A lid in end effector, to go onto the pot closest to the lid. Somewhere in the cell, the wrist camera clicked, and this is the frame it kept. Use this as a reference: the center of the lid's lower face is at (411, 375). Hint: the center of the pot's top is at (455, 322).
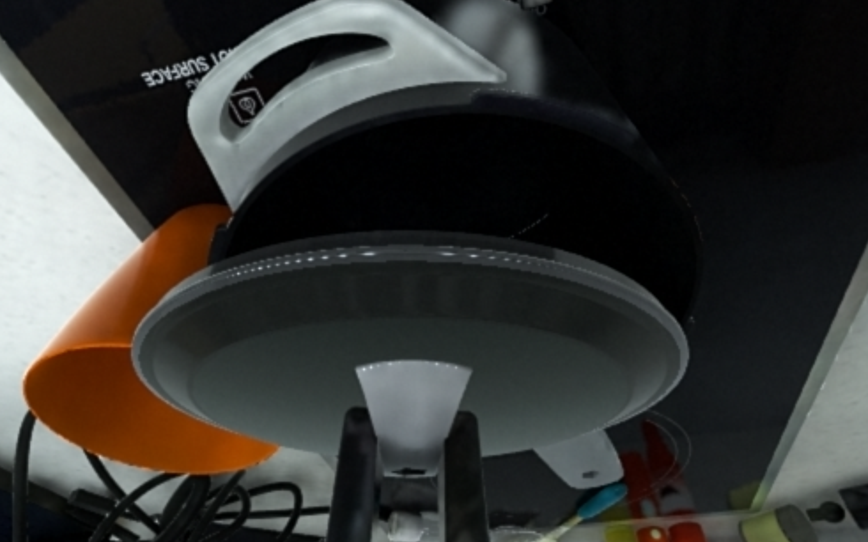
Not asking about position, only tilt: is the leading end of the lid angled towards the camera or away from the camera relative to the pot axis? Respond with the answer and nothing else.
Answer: Towards
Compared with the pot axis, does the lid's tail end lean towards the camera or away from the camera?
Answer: Away
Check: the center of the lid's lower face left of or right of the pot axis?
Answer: Left
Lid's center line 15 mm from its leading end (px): (410, 442)
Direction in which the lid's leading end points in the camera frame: [0.00, -0.85, 0.53]
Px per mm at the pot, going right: 4.1
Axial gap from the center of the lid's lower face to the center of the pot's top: 15.0 mm
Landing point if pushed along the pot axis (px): (412, 323)
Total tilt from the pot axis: 13°
